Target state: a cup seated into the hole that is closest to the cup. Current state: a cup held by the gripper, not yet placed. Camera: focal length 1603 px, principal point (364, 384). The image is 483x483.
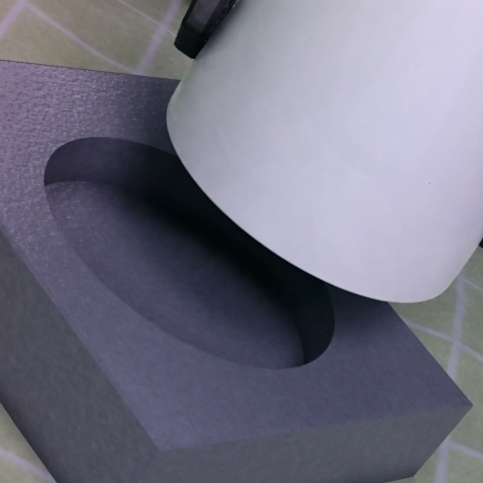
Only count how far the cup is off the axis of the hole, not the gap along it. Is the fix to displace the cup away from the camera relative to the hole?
No
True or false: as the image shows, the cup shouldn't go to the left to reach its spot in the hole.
False
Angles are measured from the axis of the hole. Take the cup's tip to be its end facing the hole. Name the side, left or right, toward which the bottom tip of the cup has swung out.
right
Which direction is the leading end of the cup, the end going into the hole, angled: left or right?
right
